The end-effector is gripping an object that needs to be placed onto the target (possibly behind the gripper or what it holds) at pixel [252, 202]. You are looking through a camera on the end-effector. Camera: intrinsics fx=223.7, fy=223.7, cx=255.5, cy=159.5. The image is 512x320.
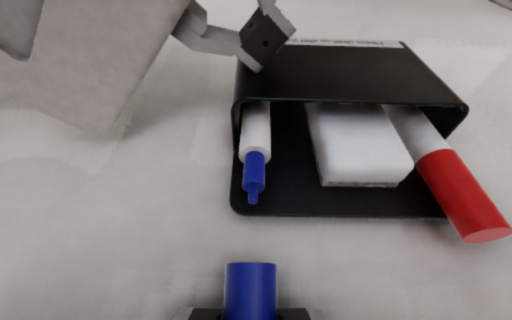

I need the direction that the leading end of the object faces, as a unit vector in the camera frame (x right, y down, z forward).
[0.01, -0.86, 0.50]
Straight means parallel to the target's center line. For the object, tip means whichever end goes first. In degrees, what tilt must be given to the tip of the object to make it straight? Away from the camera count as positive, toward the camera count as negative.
+9.9°
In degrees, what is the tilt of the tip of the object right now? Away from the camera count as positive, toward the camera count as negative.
-9.9°
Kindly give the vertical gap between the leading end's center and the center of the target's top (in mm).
27.1
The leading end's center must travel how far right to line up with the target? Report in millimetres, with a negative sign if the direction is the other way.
0.1
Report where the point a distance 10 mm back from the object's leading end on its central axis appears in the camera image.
(250, 296)
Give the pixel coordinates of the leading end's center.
(251, 264)
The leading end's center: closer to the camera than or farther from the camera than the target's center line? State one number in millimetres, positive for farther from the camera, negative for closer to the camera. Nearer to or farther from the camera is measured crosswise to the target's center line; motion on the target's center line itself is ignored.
-2.0
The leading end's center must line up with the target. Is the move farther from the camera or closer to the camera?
farther
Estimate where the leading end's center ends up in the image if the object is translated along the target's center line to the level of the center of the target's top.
(252, 200)
